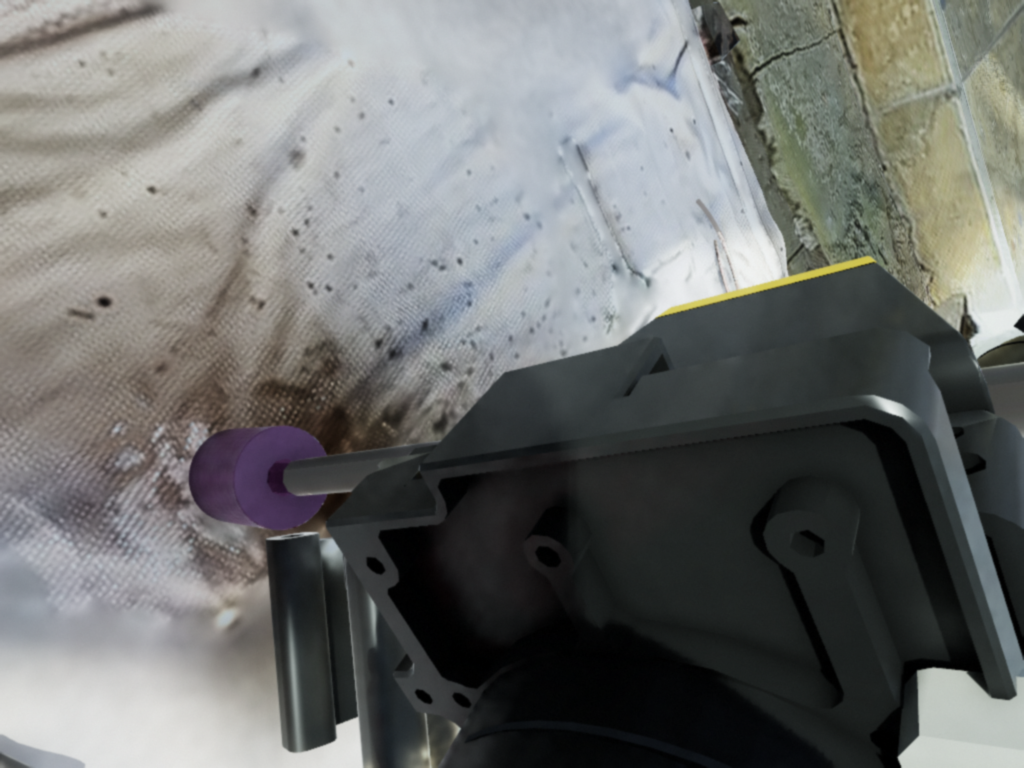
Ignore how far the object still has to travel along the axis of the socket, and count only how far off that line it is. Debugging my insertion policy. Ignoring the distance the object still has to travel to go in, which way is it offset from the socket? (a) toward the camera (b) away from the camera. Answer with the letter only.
a

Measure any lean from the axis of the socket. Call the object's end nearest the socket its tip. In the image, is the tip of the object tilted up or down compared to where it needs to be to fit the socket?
down

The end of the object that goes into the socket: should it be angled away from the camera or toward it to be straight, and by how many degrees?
Away from the camera, 6°
